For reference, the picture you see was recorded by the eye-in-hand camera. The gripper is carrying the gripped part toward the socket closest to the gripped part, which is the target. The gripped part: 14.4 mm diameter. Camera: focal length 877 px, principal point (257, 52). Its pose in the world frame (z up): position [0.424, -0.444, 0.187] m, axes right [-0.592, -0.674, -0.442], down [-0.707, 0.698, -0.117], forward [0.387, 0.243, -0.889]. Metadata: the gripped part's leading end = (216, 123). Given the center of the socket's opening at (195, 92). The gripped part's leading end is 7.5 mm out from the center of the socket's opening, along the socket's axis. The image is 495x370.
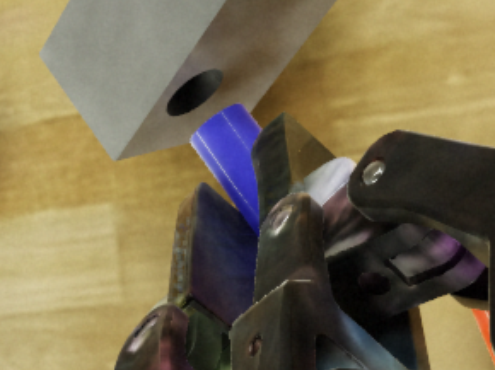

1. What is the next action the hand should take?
Tilt the gripped part's tail end 7 deg to the near side, pivoting on its leading end. Move the gripped part 3 mm to the near side. Then push it straight in.

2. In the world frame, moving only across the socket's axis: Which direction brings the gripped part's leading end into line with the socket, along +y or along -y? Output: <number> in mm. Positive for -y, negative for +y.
+2

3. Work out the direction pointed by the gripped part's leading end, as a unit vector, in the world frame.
[0.99, -0.07, 0.10]

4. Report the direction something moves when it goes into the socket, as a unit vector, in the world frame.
[1.00, 0.00, 0.00]
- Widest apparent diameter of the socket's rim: 68 px
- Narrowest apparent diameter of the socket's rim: 27 px
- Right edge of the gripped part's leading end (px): (242, 103)
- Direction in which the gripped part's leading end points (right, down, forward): [-0.59, -0.76, 0.28]
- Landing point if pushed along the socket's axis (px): (197, 98)
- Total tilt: 7 deg
